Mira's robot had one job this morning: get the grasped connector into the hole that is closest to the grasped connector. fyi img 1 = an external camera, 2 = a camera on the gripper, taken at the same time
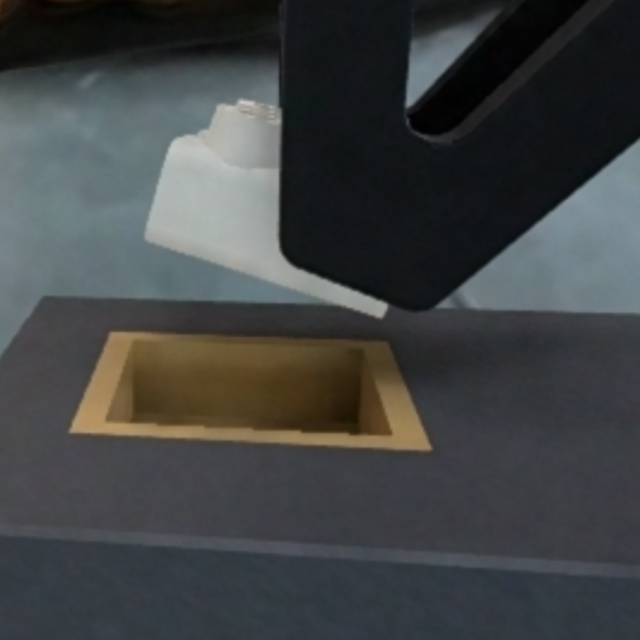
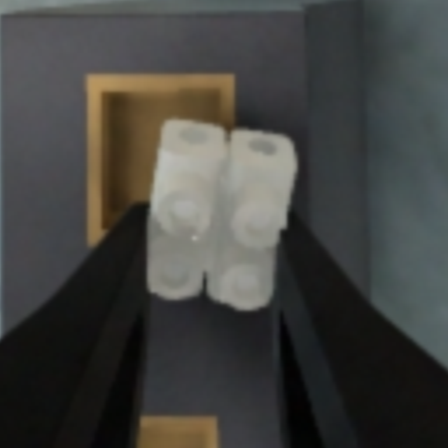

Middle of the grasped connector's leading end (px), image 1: [273, 262]
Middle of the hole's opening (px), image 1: [246, 381]
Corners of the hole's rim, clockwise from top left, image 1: [132, 339], [363, 348], [393, 436], [104, 422]
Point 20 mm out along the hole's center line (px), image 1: [252, 178]
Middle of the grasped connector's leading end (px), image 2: [216, 191]
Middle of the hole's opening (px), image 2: [161, 159]
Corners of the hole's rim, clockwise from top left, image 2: [100, 90], [221, 89], [223, 229], [101, 230]
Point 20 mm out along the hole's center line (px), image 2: [147, 198]
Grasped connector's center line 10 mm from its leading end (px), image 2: [216, 230]
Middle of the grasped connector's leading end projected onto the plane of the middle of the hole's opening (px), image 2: [217, 173]
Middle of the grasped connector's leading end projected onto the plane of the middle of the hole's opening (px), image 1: [270, 347]
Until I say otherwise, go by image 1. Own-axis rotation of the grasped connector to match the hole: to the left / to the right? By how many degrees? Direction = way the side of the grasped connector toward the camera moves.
Right, 10 deg
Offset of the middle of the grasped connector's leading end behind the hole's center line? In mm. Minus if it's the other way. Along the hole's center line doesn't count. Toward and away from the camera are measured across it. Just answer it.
10
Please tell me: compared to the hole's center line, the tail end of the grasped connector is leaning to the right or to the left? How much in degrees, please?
Right, 15 deg
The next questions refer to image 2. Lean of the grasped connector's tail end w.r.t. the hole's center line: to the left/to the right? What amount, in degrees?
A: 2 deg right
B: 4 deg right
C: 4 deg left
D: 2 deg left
B
